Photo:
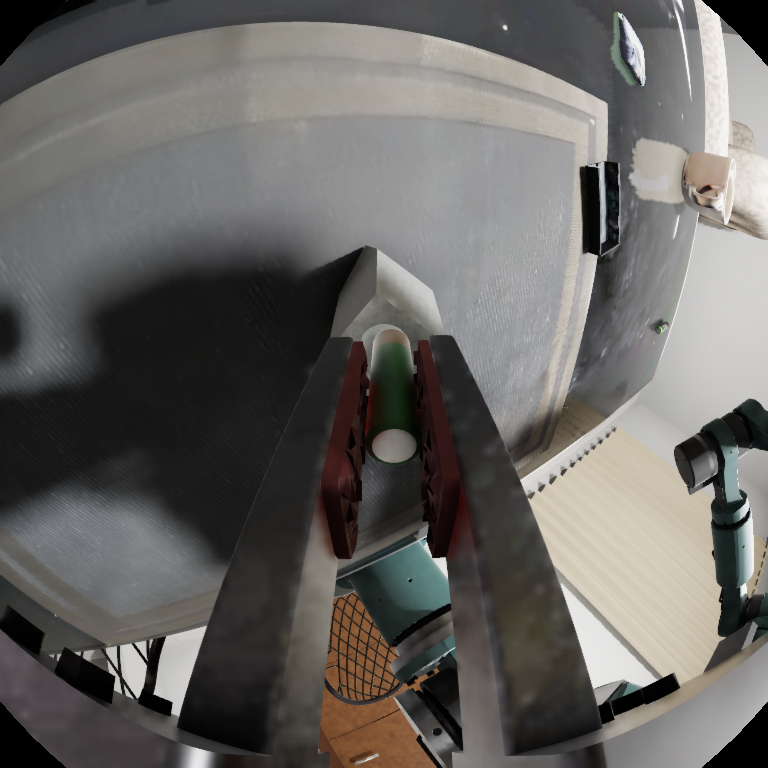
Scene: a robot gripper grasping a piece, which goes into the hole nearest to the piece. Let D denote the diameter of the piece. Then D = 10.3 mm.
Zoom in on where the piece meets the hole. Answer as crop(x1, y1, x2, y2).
crop(290, 230, 490, 430)
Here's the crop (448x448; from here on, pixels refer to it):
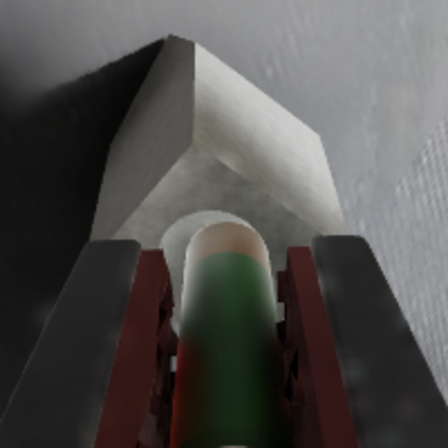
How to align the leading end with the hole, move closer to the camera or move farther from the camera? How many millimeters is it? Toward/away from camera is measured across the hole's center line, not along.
farther, 4 mm
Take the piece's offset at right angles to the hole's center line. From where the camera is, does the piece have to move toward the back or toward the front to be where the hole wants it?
back
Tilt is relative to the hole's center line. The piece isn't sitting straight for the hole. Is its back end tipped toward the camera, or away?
Toward
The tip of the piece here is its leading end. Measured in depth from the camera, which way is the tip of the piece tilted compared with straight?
Away from the camera
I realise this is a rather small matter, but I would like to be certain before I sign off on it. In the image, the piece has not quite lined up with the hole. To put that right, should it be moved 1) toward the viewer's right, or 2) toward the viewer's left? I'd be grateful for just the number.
2
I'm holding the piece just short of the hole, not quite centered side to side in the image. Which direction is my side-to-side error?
Rightward.
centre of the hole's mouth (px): (210, 255)
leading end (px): (226, 254)
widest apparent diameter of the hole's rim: 105 px
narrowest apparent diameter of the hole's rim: 86 px
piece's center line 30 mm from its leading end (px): (230, 383)
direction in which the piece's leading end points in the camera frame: [0.01, -0.50, 0.86]
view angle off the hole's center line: 34 degrees
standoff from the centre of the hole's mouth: 5 mm
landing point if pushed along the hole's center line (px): (225, 231)
